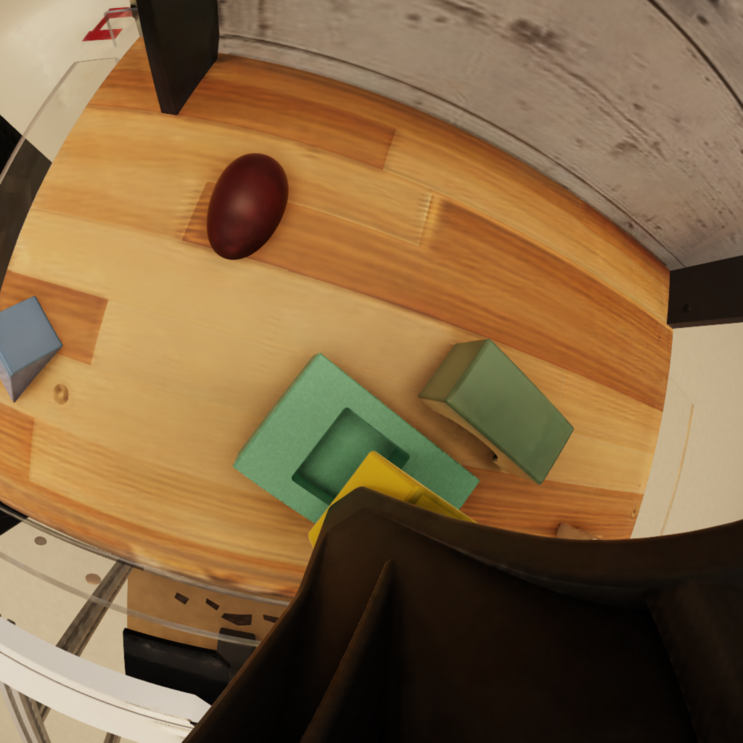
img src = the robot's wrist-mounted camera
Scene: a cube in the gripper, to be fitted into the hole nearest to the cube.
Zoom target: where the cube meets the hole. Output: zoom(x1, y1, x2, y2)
zoom(240, 410, 490, 660)
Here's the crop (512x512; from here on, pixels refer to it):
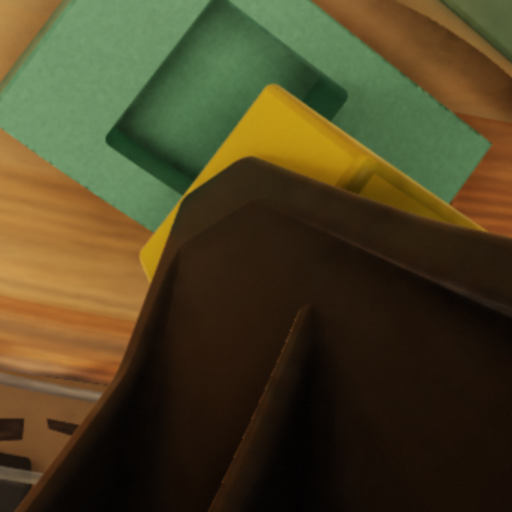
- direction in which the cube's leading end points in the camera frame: [-0.34, -0.07, 0.94]
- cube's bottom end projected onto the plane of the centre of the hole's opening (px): (234, 155)
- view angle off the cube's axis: 33°

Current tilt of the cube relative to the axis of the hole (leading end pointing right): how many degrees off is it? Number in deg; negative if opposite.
-6

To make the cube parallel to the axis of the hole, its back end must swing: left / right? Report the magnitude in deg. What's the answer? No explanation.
left, 6°
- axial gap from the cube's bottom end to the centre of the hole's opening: 2.93 cm

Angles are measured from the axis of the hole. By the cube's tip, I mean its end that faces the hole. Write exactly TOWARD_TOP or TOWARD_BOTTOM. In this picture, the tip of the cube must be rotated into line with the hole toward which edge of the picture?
TOWARD_BOTTOM

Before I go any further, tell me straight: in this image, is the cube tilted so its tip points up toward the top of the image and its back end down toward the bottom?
Yes

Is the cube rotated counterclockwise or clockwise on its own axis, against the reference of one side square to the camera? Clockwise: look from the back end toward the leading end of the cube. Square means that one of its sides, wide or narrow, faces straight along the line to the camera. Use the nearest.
counterclockwise

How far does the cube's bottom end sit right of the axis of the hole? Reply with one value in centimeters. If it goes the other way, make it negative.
0.07

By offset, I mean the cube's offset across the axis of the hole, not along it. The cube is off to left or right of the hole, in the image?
Right
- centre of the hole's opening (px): (230, 118)

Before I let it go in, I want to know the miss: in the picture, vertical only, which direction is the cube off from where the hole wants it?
Down
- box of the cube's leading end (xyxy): [133, 77, 409, 333]
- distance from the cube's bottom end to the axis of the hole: 0.68 cm
